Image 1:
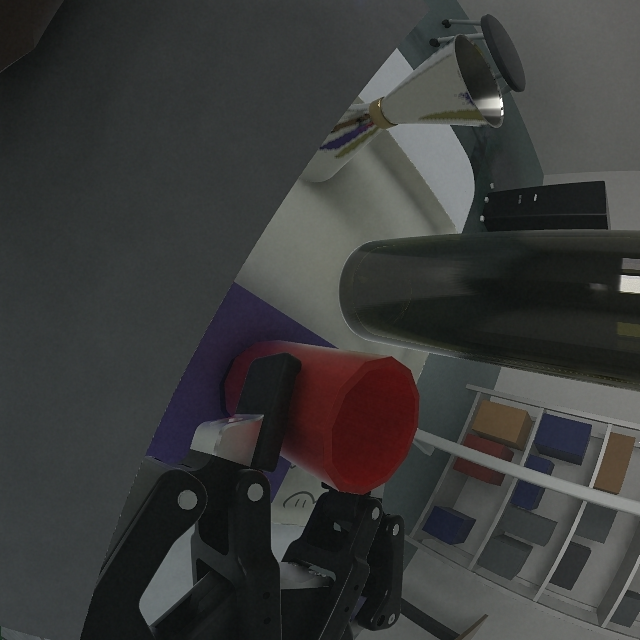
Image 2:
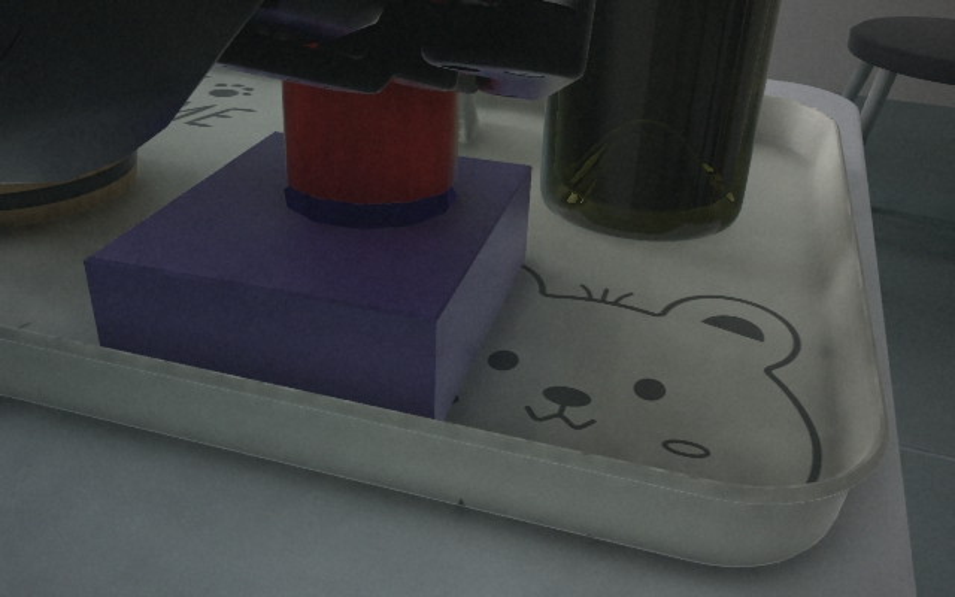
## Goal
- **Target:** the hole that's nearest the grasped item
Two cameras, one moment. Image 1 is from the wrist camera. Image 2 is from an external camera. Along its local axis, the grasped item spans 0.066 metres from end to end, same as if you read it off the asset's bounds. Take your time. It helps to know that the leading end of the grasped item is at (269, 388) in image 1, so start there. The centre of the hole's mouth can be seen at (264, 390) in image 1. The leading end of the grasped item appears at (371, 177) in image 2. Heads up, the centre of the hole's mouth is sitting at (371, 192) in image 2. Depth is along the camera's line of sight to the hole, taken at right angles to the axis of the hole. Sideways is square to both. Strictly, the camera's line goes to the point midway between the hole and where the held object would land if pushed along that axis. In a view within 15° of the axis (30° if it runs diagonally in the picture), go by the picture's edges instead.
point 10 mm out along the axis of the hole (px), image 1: (275, 396)
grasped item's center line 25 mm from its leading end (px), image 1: (300, 400)
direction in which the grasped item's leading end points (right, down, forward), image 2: [-0.04, 0.91, 0.42]
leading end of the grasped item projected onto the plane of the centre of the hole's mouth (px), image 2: (371, 190)
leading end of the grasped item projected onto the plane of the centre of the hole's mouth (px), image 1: (265, 386)
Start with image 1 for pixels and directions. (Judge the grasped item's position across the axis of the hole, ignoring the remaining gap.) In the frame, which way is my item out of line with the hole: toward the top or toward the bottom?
top
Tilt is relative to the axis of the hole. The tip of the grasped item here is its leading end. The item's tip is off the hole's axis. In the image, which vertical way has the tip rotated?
Down
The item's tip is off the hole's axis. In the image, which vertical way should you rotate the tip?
Up
